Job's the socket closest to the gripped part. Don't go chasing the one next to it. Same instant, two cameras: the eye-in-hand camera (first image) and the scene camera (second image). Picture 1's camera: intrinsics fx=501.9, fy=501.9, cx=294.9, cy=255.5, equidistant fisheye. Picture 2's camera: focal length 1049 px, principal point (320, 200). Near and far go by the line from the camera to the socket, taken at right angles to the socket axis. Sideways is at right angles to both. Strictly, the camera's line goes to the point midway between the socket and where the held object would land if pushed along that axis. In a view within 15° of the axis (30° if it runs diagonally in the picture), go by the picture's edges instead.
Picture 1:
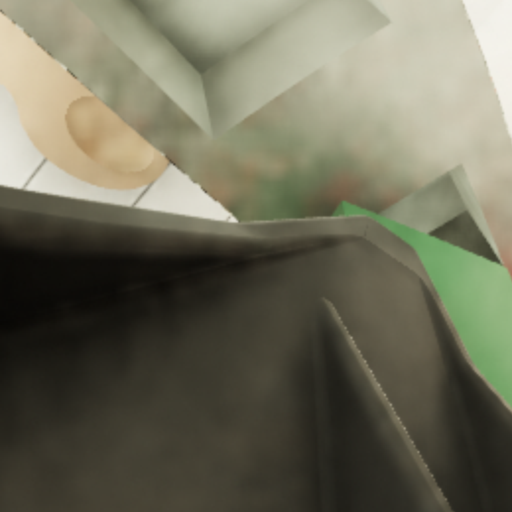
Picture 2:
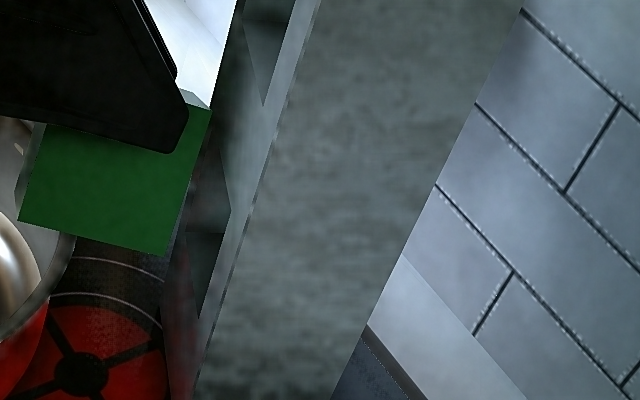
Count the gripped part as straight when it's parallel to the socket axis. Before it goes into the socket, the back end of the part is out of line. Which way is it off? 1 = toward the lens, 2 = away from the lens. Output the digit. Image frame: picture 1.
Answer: 1
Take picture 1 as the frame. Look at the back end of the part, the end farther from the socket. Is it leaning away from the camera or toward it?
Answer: Toward it
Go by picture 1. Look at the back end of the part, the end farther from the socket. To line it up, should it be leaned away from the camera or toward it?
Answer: Away
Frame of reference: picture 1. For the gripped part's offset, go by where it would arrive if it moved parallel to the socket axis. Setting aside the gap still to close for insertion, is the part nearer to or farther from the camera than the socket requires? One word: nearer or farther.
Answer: nearer
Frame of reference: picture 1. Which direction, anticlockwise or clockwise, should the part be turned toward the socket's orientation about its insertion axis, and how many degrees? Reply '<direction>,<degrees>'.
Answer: clockwise,32
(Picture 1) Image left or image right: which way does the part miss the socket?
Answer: Image left
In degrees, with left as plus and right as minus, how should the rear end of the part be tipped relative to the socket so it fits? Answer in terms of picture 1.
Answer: -9°
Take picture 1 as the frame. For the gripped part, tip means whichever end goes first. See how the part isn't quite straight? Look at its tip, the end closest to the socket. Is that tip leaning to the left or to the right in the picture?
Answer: Right
